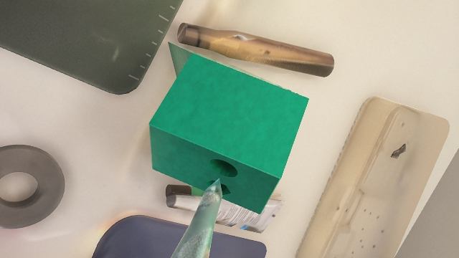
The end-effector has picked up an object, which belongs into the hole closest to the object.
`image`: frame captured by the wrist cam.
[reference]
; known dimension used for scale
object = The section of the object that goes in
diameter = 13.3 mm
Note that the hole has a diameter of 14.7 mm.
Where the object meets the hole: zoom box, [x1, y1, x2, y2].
[140, 108, 290, 258]
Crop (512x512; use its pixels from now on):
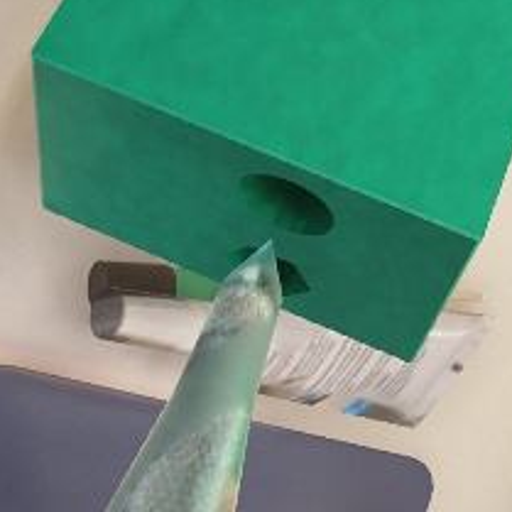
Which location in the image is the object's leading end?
(271, 238)
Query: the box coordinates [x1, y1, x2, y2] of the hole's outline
[236, 174, 334, 235]
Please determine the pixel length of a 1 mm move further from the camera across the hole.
3.2
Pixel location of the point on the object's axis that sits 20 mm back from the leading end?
(227, 362)
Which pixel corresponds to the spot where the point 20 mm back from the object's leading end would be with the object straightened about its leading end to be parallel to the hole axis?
(212, 370)
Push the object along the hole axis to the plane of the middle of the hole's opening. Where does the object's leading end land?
(293, 190)
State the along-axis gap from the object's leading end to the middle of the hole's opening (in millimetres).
7.9
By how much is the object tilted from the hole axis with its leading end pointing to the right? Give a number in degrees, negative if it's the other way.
-4
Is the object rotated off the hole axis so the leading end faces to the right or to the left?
left
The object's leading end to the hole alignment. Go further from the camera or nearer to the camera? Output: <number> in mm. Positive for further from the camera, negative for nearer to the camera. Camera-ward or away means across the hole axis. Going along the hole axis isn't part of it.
5.4
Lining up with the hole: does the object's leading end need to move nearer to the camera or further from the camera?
further
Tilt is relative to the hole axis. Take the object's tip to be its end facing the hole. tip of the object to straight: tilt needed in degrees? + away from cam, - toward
-11°
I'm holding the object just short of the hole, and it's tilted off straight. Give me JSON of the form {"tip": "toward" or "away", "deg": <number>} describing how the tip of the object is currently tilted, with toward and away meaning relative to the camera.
{"tip": "away", "deg": 11}
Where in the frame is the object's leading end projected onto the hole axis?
(263, 253)
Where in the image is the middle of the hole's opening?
(285, 205)
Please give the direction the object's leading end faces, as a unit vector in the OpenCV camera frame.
[0.26, -0.69, 0.68]
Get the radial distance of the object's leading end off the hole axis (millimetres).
5.4
